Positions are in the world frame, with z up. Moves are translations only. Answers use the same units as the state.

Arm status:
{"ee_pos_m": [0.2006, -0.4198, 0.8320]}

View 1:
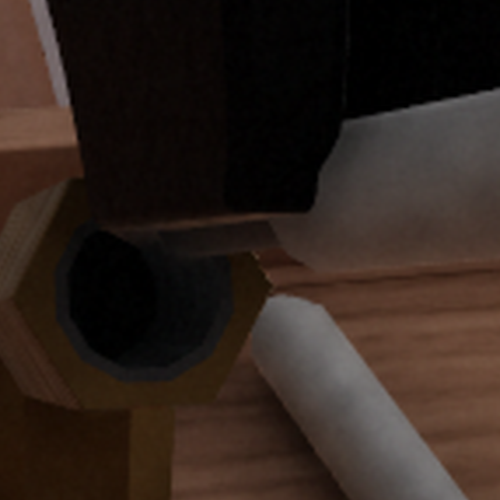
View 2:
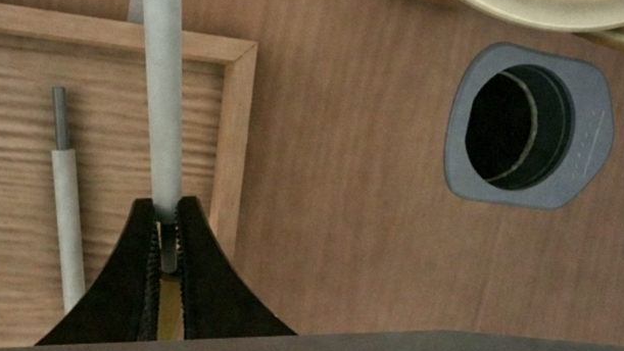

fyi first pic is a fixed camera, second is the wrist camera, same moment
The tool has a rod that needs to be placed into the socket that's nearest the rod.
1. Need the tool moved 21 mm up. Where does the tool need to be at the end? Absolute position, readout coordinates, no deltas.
[0.2006, -0.4198, 0.8530]
